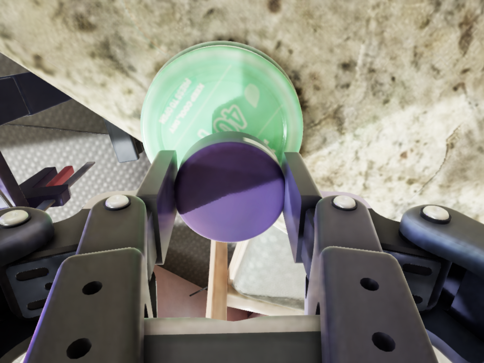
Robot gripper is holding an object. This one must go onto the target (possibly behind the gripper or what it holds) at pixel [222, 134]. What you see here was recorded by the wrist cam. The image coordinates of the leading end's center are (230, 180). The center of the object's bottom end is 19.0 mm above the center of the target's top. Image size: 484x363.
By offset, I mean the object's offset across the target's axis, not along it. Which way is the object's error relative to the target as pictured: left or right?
Right
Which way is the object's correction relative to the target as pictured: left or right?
Left
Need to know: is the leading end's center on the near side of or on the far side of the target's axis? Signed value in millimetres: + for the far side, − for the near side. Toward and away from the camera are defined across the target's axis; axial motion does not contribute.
12.6
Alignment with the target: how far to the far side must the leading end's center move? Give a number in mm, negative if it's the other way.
-12.6
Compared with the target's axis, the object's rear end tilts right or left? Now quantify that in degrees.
0 degrees
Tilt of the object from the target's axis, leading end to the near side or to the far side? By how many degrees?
0 degrees
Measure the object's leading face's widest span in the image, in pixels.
103 px
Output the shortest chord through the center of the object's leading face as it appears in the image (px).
93 px
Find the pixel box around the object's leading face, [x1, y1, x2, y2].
[178, 130, 281, 223]
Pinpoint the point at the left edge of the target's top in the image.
(139, 133)
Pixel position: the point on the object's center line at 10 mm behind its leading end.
(230, 192)
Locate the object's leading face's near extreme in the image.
(231, 130)
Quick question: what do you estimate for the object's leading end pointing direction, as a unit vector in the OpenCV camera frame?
[-0.04, -0.43, 0.90]
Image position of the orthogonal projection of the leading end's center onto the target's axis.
(222, 149)
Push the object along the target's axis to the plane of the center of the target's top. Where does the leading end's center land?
(230, 162)
